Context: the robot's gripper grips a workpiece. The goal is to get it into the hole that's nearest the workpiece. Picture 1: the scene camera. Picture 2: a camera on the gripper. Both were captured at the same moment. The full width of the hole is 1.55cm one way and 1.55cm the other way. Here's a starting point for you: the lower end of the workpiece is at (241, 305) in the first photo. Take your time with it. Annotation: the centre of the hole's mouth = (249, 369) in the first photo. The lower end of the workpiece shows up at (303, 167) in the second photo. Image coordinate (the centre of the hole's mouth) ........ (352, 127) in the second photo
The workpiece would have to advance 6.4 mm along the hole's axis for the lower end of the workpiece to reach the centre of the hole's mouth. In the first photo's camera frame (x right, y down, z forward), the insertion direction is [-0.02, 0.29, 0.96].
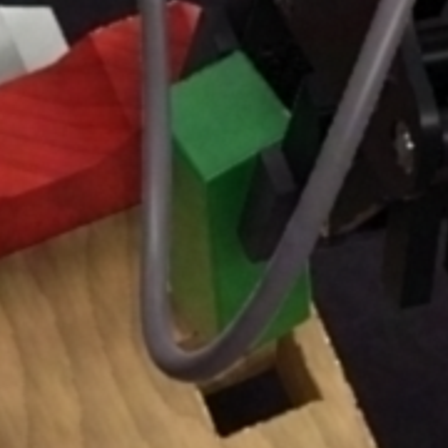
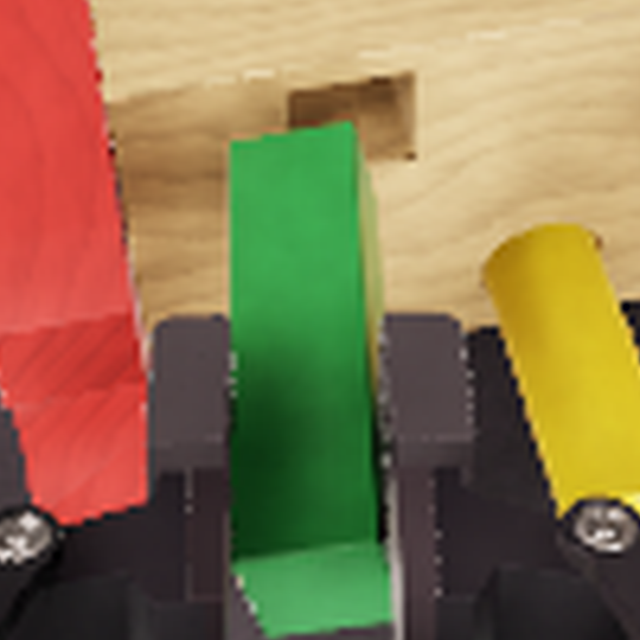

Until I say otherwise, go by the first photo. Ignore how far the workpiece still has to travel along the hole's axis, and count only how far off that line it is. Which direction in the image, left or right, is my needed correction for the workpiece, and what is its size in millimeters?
Right, 1 mm

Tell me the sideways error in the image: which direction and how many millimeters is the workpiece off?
Left, 1 mm

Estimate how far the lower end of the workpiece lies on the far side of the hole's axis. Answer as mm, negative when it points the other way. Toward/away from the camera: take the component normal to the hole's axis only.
7

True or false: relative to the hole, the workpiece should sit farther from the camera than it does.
False

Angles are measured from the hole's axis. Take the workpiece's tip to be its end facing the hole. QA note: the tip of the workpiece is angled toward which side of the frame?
Right

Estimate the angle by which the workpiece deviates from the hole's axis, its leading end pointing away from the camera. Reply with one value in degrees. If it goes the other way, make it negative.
-8.3

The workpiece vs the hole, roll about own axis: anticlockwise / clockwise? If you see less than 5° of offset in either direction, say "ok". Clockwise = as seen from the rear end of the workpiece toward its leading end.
anticlockwise

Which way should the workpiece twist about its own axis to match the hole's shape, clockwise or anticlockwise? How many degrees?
9.7° clockwise

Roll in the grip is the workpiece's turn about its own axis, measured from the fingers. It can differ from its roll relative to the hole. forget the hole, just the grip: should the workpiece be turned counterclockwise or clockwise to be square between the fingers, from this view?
clockwise

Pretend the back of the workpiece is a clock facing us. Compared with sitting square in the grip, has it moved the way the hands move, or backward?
It has moved backward, 12.7°.
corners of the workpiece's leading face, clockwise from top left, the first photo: (167, 292), (258, 239), (315, 319), (224, 372)
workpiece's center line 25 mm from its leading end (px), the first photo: (232, 220)
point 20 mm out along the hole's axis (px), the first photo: (250, 323)
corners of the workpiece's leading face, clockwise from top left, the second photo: (225, 136), (353, 115), (378, 197), (255, 217)
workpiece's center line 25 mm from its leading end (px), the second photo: (310, 344)
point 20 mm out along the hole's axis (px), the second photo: (388, 257)
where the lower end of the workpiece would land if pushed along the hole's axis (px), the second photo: (293, 127)
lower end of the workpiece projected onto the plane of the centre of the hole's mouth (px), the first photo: (240, 320)

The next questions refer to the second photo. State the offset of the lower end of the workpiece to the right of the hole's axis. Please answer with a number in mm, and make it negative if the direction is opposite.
-7
